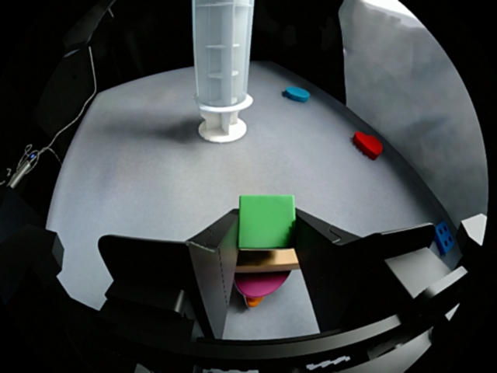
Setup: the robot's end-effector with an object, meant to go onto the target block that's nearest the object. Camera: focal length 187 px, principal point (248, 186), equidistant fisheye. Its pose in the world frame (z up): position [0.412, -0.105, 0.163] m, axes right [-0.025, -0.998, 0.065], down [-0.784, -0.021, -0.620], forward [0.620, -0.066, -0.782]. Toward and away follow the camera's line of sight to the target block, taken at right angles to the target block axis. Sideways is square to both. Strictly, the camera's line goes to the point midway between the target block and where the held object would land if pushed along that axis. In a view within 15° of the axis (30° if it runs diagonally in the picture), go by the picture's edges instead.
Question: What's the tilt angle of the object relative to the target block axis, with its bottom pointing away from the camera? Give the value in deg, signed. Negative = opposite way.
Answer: 18
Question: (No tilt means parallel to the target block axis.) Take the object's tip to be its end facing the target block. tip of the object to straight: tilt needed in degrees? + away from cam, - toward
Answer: -18°
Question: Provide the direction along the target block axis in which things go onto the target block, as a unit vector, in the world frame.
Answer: [0.00, 0.00, -1.00]
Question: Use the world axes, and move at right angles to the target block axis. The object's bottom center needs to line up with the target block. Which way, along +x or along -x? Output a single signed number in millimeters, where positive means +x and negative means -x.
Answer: -11
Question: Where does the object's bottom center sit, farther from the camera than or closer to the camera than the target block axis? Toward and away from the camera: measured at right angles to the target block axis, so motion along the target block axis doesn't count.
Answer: Farther
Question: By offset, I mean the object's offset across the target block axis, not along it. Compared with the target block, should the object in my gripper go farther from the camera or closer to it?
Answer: It should go closer to the camera.
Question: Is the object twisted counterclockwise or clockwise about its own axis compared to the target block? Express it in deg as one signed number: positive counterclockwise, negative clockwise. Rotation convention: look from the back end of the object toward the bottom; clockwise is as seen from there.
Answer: -2
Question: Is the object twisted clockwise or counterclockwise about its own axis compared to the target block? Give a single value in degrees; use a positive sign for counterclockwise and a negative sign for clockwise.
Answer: -2
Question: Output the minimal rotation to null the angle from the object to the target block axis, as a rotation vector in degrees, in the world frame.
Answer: [5, 17, 0]
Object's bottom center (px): (263, 228)
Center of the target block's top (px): (275, 249)
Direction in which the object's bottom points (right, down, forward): [0.02, 0.36, 0.93]
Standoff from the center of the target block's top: 9 mm
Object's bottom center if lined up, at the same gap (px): (277, 244)
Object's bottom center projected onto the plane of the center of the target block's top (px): (262, 234)
